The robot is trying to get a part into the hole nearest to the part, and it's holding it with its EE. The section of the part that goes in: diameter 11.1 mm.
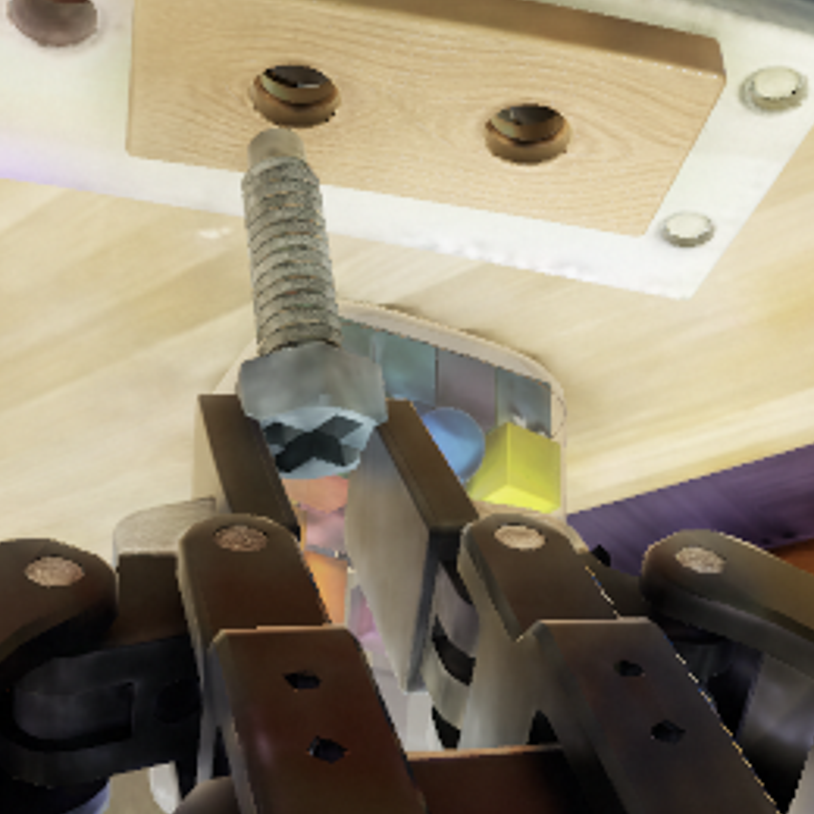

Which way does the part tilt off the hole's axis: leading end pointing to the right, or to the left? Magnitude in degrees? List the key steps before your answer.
Leading end at (275, 144)
50 mm back along its center line: (309, 439)
If it were straight, that would be at (242, 440)
The difference has a component of 66.0 px to the right
At about 7.91 px/mm, that's 66.0 / 7.91 = 8.3 mm
Its tail end leans asin(8.3 / 50) = 10° that way, so its leading end points to the left
Final answer: 10° left

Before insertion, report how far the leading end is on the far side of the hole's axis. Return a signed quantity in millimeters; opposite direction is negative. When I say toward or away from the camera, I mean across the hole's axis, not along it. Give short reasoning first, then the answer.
Leading end at (275, 144), hole at (294, 97)
Gap along the axis ≈ 9.4 mm
Pushed straight in, it lands at (279, 99)
Its miss has a component of 3.2 px further from the camera
Scale that way ≈ 4.55 px/mm
Offset = 3.2 / 4.55 = 0.7 mm
Final answer: 0.7
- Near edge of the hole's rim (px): (297, 66)
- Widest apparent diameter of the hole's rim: 89 px
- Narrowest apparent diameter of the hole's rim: 62 px
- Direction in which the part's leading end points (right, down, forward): [-0.02, -0.85, 0.52]
